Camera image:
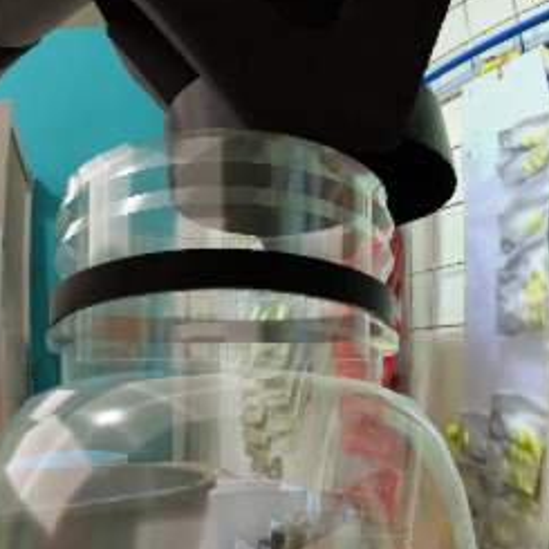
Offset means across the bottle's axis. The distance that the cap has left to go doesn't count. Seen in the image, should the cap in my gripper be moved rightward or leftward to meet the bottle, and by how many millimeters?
Leftward, 11.0 mm
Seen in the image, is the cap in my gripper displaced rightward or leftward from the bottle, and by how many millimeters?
Rightward, 11.0 mm
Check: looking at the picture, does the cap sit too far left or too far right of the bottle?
Too far right
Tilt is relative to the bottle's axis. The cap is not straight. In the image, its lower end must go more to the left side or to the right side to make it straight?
left
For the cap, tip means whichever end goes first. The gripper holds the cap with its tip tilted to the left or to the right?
The tip is tilted to the right.
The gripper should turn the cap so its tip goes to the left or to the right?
So the tip goes to the left.
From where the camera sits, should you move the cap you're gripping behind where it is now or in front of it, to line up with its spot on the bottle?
In front
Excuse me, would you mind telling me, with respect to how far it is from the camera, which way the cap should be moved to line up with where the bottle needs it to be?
Nearer the camera
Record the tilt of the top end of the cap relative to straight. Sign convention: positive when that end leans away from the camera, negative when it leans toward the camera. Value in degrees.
4°
